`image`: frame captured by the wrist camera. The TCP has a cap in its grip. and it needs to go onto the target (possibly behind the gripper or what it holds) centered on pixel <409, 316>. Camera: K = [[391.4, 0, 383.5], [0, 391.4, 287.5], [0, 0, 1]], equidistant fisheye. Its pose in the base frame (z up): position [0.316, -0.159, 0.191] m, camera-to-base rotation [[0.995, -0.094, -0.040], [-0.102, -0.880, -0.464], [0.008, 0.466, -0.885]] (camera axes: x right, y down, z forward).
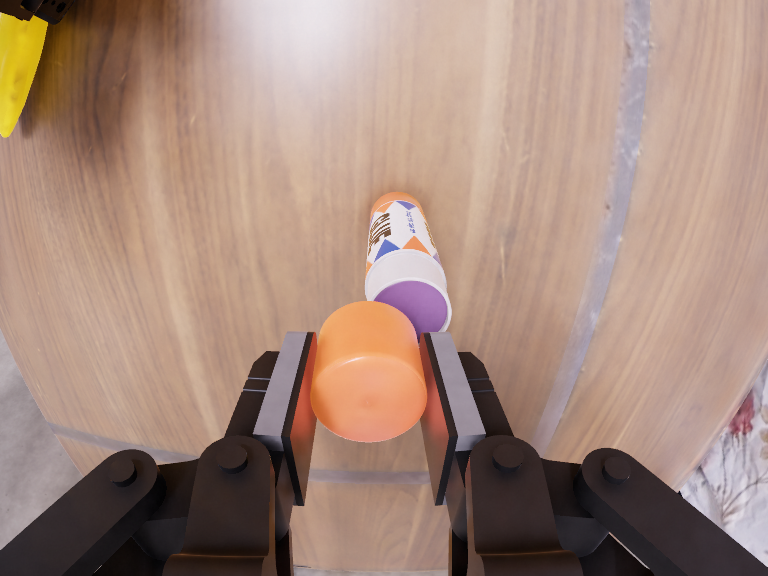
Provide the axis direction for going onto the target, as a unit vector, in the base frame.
[0.00, 0.00, -1.00]
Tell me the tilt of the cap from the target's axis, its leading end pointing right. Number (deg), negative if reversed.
-2.3
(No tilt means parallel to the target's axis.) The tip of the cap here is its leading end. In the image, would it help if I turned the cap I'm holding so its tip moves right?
Yes
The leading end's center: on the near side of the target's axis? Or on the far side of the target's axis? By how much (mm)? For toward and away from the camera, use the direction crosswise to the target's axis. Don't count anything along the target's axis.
Far side, 3 mm
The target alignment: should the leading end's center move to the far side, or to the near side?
Near side
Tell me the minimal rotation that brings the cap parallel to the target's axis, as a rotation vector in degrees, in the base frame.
[4, -3, 0]
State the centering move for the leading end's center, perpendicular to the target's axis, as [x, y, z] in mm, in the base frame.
[12.2, 2.5, 0.0]
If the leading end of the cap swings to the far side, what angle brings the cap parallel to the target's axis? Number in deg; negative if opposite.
-4.0
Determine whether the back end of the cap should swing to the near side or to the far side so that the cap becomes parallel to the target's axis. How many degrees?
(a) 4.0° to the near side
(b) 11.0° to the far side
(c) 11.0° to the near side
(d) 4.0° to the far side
d
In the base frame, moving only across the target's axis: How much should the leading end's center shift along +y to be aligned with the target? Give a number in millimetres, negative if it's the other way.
3
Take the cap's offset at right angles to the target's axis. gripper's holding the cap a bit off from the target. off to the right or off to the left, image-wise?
to the left
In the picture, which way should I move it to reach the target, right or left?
right
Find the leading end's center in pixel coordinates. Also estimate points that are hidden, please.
(367,345)
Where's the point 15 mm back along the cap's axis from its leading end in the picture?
(368,377)
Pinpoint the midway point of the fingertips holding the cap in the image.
(368,378)
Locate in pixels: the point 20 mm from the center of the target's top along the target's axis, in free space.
(414,358)
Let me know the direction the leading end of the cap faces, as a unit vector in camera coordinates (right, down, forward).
[-0.05, -0.40, 0.91]
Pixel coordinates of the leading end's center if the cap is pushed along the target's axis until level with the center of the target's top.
(368,327)
